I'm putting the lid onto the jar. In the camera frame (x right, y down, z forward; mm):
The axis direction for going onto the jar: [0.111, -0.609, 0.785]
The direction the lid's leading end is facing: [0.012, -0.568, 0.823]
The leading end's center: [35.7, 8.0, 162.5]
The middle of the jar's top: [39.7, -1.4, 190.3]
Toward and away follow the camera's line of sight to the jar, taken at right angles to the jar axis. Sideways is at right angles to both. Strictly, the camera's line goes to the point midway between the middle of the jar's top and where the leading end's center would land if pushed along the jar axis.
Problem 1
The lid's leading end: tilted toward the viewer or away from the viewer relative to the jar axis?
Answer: away

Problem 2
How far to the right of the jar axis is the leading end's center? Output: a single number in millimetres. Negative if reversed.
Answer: 1.0

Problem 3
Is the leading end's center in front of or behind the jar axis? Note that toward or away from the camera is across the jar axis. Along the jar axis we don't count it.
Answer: in front

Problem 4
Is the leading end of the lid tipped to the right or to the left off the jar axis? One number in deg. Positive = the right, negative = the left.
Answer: -6
